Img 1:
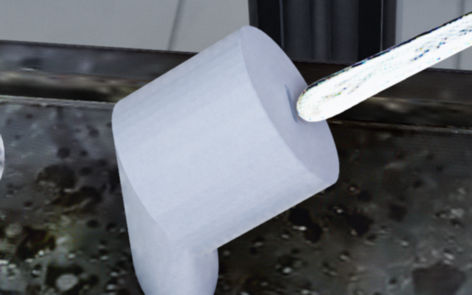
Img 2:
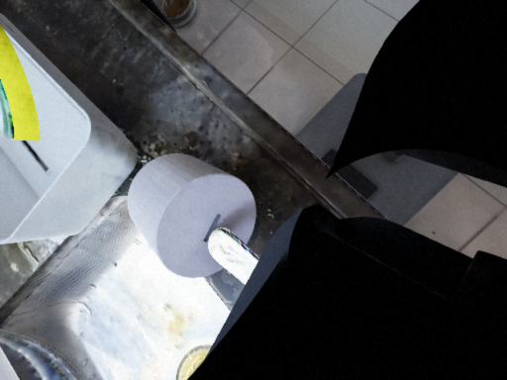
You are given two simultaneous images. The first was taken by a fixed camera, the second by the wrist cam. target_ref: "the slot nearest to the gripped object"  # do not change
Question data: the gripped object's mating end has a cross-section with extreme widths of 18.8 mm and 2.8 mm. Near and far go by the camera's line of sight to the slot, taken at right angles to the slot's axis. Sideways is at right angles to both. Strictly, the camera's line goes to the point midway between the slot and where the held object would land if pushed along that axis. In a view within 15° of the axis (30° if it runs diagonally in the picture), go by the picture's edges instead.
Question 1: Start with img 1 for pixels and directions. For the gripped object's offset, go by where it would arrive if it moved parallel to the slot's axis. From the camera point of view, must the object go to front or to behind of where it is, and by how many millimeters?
To behind, 2.1 mm

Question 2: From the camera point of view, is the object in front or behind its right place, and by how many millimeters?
In front, 2.1 mm

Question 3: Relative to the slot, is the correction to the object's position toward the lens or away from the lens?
Away from the lens

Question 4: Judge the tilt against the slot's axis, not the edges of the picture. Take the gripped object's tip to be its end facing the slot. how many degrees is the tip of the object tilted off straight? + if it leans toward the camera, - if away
+2.5°

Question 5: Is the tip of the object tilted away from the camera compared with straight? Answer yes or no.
no

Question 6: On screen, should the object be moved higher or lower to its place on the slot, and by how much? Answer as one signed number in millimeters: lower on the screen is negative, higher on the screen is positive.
+3.7 mm

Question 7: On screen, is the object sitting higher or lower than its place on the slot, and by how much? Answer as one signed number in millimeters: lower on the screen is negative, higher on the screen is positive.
-3.7 mm

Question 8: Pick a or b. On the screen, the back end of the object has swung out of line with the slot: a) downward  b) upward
a

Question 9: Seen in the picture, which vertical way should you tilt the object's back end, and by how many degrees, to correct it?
Up, 4.6°

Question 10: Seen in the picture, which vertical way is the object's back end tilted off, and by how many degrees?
Down, 4.6°
